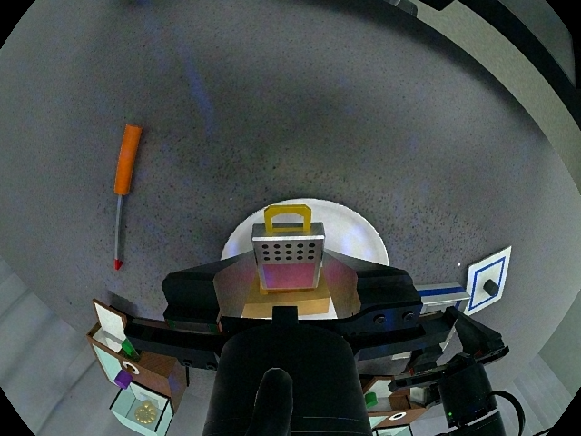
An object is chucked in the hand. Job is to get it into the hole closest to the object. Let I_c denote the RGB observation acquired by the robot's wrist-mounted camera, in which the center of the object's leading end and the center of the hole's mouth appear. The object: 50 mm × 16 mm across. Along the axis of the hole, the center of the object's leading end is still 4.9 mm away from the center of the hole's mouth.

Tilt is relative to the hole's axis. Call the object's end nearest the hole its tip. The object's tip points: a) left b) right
a
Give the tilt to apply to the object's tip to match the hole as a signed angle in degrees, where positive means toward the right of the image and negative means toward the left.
+7.7°
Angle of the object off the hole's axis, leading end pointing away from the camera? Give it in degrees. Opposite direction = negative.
-5.7
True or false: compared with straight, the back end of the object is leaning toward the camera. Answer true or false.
false
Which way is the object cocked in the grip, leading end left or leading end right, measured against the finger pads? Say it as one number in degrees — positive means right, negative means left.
-0.3
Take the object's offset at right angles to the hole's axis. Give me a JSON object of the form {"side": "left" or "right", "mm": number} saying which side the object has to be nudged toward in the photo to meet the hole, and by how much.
{"side": "left", "mm": 2.8}
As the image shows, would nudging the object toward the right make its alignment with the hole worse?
Yes
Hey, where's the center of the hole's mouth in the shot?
(286, 284)
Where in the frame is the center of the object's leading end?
(289, 282)
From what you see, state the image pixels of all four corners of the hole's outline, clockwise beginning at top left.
(260, 278), (313, 273), (315, 290), (259, 294)
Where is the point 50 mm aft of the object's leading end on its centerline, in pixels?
(288, 248)
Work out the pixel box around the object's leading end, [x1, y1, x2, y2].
[261, 274, 317, 290]
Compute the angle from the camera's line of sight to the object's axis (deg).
30.5°
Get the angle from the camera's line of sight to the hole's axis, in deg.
23.4°
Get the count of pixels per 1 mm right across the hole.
1.1
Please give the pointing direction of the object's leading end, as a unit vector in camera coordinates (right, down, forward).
[0.01, 0.72, 0.69]
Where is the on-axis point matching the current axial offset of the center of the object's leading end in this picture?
(286, 282)
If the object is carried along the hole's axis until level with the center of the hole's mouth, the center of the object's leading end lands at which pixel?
(290, 284)
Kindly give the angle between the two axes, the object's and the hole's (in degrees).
9.6°
